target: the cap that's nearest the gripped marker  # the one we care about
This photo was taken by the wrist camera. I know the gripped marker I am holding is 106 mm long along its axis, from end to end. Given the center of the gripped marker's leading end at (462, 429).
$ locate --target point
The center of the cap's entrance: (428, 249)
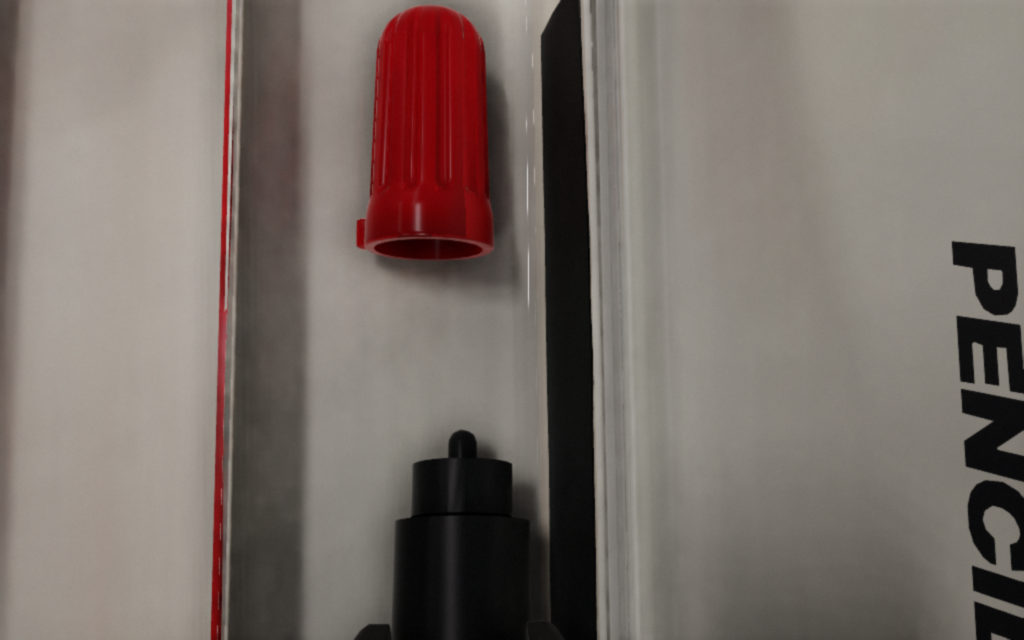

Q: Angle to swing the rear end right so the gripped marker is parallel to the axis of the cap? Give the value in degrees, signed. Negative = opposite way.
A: 0
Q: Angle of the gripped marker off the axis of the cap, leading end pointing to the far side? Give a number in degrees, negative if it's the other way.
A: +12
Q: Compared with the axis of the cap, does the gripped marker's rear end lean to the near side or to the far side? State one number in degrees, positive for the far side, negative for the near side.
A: -12
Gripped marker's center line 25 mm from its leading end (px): (460, 620)
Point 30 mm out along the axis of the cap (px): (426, 468)
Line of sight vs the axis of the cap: 79°
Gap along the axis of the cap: 25 mm
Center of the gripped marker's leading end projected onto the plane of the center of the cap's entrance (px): (463, 252)
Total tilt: 12°
